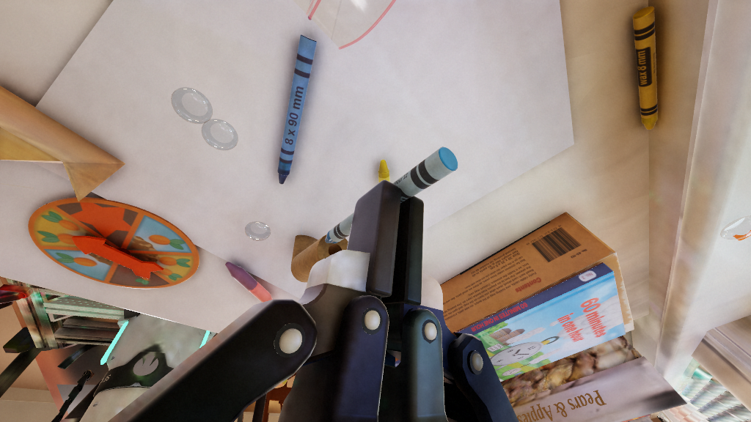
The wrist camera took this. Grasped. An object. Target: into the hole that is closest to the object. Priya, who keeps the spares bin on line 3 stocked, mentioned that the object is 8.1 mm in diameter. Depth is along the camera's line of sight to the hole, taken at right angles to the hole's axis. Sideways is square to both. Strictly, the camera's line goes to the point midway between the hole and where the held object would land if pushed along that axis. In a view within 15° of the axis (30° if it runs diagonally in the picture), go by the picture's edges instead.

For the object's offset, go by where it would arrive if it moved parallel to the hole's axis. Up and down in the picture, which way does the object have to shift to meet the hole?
Down
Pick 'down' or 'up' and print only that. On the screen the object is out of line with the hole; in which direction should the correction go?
down
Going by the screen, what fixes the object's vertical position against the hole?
Bring it lower
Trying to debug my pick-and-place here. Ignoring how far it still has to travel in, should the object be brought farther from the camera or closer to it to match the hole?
Farther
